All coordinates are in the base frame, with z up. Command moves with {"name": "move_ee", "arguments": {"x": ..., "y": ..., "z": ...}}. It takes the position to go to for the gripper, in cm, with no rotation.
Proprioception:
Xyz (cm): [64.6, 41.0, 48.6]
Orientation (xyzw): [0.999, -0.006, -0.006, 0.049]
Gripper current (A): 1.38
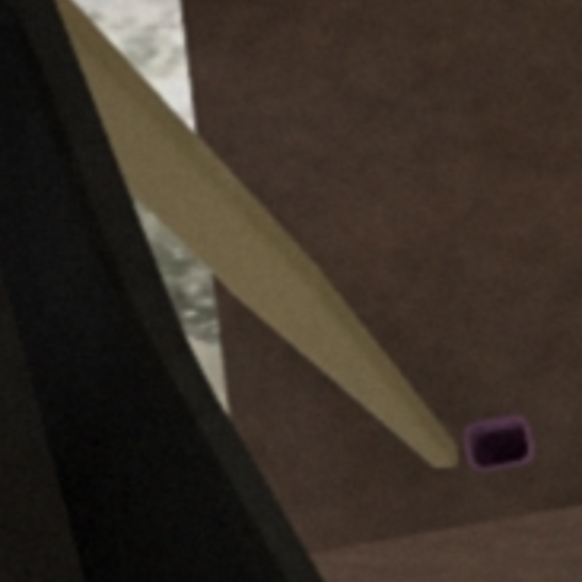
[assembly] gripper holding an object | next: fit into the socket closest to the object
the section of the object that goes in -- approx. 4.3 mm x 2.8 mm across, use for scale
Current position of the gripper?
[64.6, 41.0, 48.6]

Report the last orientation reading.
[0.999, -0.006, -0.006, 0.049]

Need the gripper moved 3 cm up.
{"name": "move_ee", "arguments": {"x": 64.6, "y": 41.0, "z": 51.6}}
